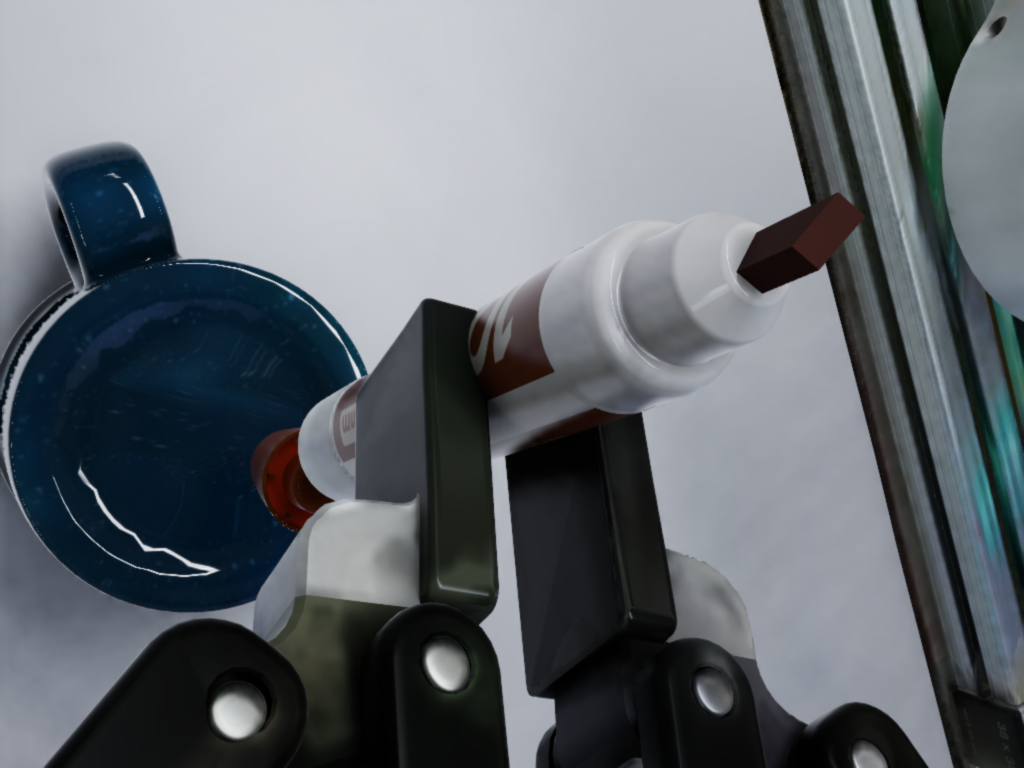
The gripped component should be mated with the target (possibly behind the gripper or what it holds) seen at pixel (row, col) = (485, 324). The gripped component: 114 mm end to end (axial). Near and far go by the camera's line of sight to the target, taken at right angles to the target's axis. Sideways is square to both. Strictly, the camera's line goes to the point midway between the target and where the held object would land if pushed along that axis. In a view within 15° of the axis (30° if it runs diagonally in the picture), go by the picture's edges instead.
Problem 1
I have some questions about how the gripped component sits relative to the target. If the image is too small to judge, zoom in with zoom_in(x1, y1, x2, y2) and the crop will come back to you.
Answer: zoom_in(200, 330, 440, 570)
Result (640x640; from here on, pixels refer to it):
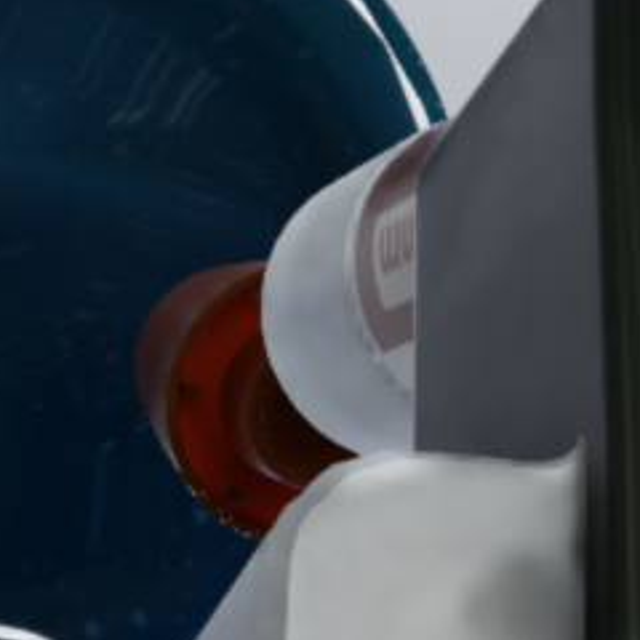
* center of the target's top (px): (332, 413)
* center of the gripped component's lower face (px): (404, 315)
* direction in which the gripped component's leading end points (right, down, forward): [-0.45, 0.20, 0.87]
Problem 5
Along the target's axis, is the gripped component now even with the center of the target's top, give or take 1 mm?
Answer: no
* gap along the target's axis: 10.8 mm
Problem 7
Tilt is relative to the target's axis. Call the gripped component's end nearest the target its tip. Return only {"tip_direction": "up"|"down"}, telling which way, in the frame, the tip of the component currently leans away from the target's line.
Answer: {"tip_direction": "down"}
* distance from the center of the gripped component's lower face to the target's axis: 7.4 mm
